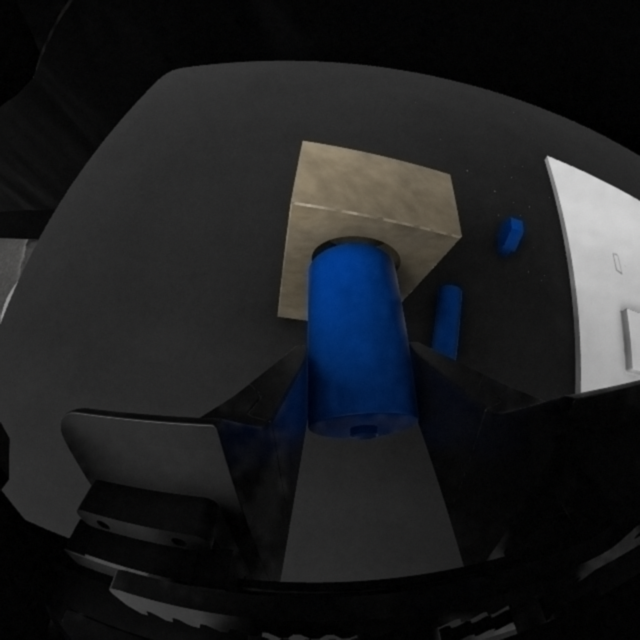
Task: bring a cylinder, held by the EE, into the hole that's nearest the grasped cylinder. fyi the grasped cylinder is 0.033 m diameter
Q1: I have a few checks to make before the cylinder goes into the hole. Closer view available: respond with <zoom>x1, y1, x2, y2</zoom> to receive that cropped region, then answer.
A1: <zoom>200, 170, 510, 480</zoom>
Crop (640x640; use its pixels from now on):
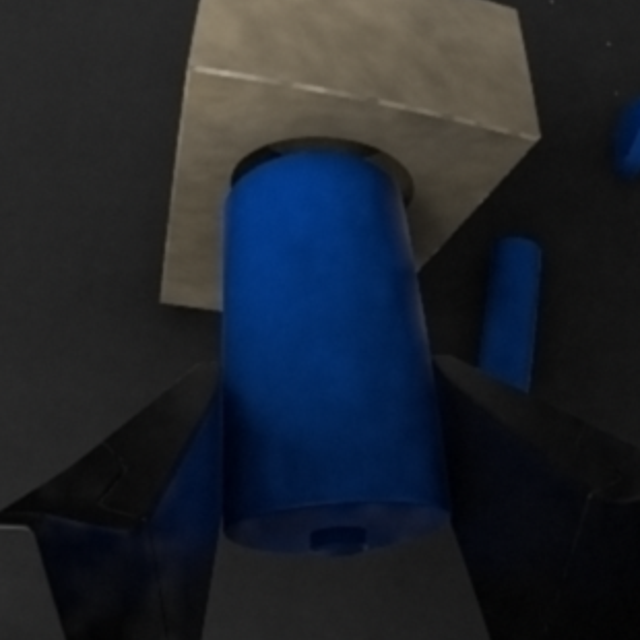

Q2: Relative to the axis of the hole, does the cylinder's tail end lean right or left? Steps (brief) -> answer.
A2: Leading end at [312, 212]
50 mm back along its center line: [334, 478]
If it were straight, that would be at [295, 489]
The difference has a component of 37.2 px right
At about 6.51 px/mm, that's 37.2 / 6.51 = 5.7 mm
Its tail end leans asin(5.7 / 50) = 7° that way, so its leading end points left
Answer: Right

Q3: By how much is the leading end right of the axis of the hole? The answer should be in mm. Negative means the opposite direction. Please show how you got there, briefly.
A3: Leading end at [312, 212], hole at [321, 190]
Gap along the axis ≈ 4.4 mm
Pushed straight in, it lands at [313, 191]
Its miss has a component of 8.2 px left
Scale that way ≈ 5.37 px/mm
Offset = 8.2 / 5.37 = 1.5 mm
Answer: -1.5

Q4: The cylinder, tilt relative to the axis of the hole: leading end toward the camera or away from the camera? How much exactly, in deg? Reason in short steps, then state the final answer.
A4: If it were straight, the cylinder would be seen about 60° from end-on
It's seen about 51° from end-on
Its tail end leans 60 - 51 = 9° toward the camera, so its leading end points away from the camera
Answer: Away, 9 degrees

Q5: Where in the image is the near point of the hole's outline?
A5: [324, 136]

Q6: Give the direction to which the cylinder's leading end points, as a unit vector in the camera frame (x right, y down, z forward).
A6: [-0.02, -0.86, 0.52]
